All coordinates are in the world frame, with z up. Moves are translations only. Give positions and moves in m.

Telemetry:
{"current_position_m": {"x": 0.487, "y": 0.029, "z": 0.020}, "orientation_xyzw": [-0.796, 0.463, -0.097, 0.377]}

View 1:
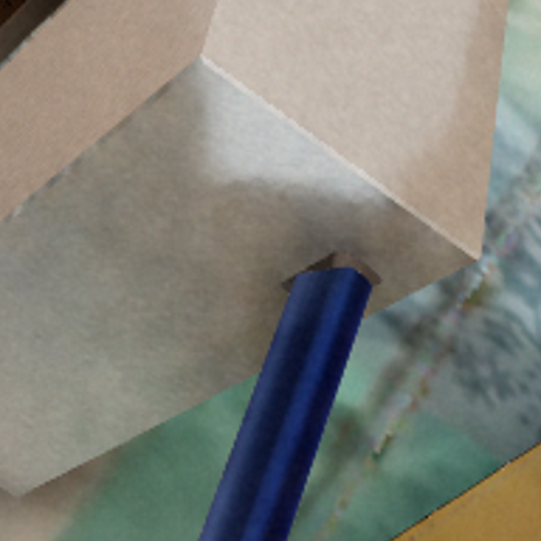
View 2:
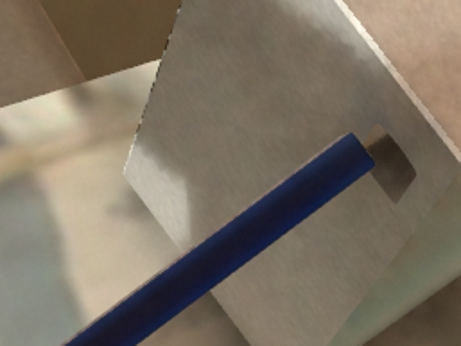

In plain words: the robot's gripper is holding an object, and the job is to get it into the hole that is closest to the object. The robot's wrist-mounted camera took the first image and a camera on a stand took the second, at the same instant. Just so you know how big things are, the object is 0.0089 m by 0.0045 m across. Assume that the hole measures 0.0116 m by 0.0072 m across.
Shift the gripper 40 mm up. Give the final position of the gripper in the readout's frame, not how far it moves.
{"x": 0.487, "y": 0.029, "z": 0.060}
